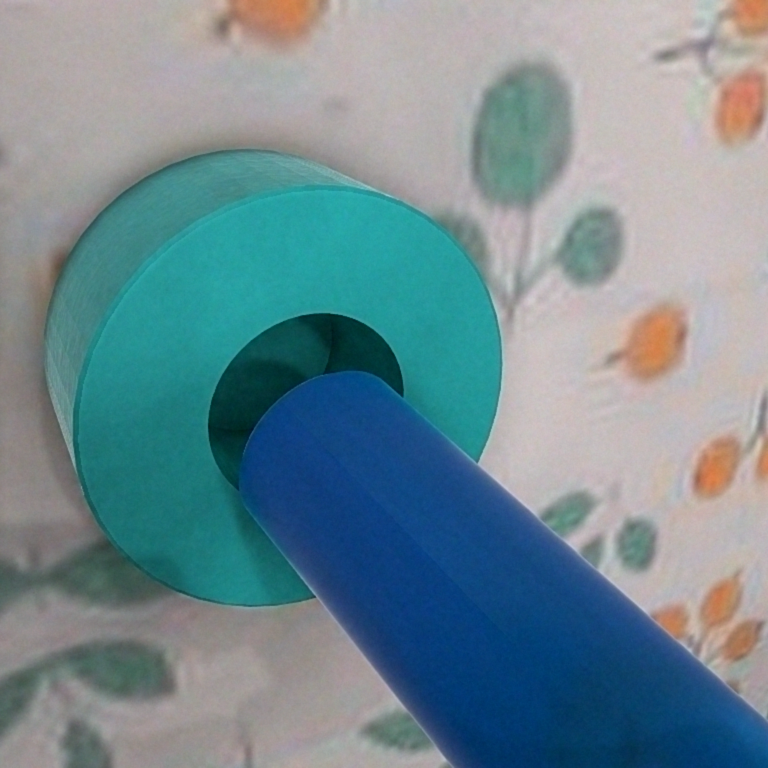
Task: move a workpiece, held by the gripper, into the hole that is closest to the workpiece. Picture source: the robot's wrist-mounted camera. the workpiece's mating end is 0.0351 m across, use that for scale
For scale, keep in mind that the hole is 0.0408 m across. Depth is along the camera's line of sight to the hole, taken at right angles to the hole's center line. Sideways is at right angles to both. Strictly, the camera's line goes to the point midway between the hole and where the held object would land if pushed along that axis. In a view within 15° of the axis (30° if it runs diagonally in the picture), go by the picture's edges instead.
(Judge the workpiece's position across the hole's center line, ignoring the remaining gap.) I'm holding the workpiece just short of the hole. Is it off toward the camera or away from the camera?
It's off away from the camera.
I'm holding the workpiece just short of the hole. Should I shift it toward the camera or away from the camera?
I should shift it toward the camera.
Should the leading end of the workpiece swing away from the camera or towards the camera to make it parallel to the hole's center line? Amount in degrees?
away, 17°
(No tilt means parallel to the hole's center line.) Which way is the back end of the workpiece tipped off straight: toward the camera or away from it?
The back end is tipped away from the camera.
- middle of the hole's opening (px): x=310, y=413
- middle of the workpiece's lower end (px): x=314, y=442
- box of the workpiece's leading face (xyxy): [236, 367, 385, 513]
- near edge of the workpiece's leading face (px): x=273, y=397
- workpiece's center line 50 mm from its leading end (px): x=485, y=623
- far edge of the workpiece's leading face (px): x=349, y=481
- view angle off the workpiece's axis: 50°
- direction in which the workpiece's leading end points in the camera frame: [-0.58, -0.52, 0.63]
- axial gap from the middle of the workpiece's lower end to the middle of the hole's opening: 7.1 mm
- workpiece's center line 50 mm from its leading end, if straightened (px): x=441, y=588
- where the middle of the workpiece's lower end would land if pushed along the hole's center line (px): x=300, y=427
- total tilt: 17°
